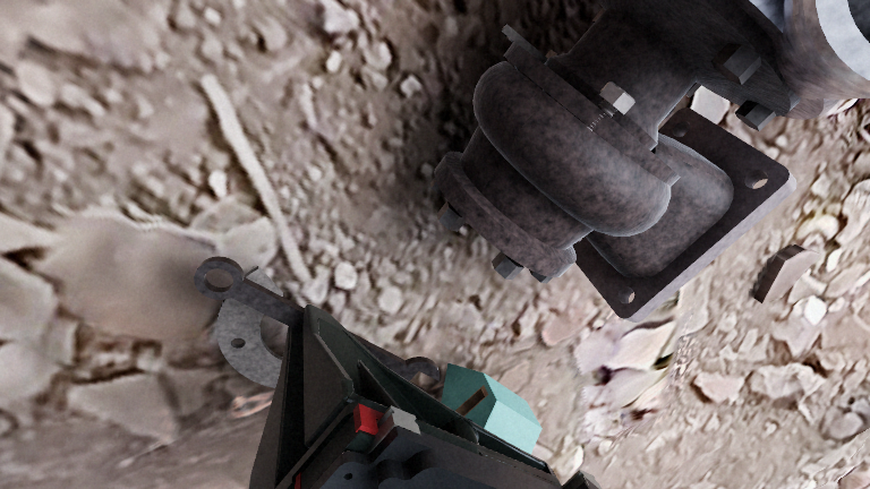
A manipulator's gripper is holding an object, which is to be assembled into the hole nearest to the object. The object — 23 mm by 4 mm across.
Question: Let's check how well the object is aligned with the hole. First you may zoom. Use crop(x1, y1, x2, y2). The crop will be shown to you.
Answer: crop(380, 300, 550, 470)
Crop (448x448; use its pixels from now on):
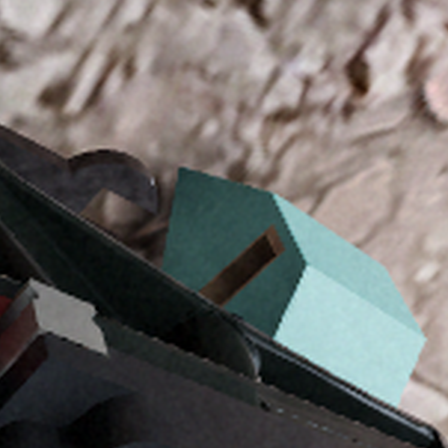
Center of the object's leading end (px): [137, 225]
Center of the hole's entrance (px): [228, 282]
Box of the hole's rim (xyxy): [182, 233, 275, 332]
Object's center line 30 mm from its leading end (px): [15, 163]
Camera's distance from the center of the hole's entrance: 27.1 cm
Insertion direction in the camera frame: [0.67, 0.55, 0.51]
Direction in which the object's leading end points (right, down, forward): [0.75, 0.51, 0.42]
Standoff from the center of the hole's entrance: 34.4 mm
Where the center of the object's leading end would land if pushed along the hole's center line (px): [247, 289]
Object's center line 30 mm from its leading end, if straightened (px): [27, 160]

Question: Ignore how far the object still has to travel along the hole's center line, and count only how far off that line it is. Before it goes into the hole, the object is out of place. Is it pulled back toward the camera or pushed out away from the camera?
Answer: Pulled back

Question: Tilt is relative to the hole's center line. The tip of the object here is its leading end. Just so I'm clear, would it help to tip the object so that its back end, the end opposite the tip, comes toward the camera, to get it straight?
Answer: Yes

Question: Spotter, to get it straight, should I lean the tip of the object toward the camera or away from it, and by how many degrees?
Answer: Away from the camera, 6°
